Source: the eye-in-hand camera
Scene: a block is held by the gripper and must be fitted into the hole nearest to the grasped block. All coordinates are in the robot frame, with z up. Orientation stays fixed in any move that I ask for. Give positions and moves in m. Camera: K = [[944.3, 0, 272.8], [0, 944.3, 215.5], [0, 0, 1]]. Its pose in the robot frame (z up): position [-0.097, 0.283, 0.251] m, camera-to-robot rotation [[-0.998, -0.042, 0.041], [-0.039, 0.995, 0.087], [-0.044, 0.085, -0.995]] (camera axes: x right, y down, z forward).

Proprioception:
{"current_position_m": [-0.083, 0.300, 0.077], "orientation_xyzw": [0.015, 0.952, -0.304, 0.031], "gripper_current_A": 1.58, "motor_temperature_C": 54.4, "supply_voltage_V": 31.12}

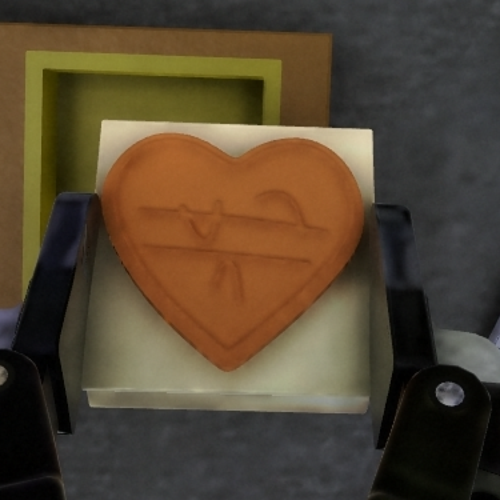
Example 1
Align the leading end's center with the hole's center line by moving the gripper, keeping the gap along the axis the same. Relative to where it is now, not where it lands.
[0.024, -0.016, 0.000]
